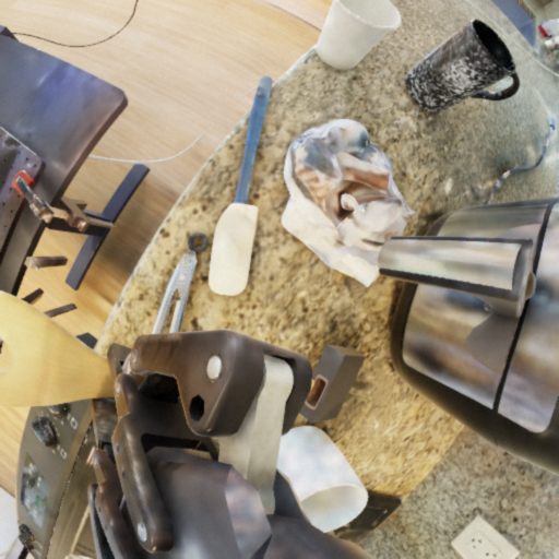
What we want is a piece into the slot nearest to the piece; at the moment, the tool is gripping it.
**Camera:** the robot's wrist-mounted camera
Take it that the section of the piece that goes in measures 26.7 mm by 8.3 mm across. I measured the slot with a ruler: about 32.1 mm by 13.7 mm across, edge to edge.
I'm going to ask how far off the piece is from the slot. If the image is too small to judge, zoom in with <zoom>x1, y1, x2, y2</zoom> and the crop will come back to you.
<zoom>250, 330, 360, 440</zoom>
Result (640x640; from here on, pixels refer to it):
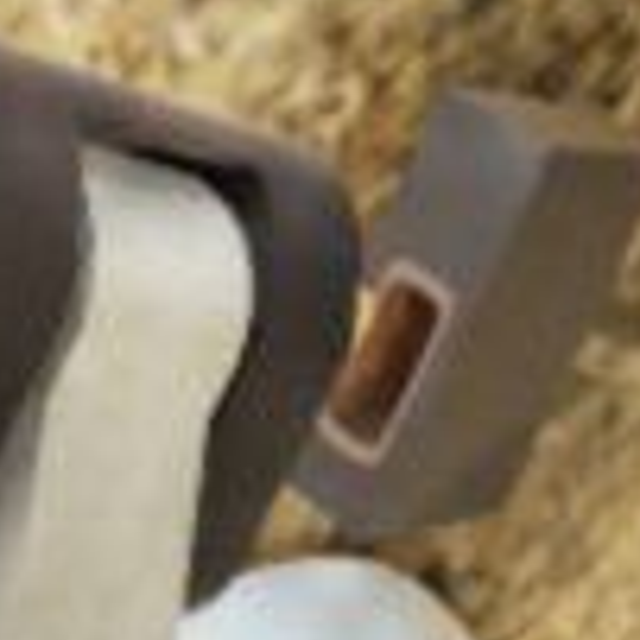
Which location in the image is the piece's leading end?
(337, 349)
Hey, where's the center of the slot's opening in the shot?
(383, 363)
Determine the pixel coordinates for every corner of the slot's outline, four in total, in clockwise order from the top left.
(392, 271), (446, 307), (374, 454), (324, 416)
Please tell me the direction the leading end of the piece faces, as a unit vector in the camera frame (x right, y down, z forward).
[0.61, 0.30, 0.73]
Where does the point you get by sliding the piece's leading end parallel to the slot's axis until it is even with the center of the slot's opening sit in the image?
(394, 345)
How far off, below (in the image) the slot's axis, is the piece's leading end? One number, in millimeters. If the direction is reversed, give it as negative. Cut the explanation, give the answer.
-3
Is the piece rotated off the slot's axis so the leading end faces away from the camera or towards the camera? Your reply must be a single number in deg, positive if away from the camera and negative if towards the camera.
6
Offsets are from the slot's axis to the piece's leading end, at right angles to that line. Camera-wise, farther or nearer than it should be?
Nearer
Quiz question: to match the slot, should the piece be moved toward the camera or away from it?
Away from it
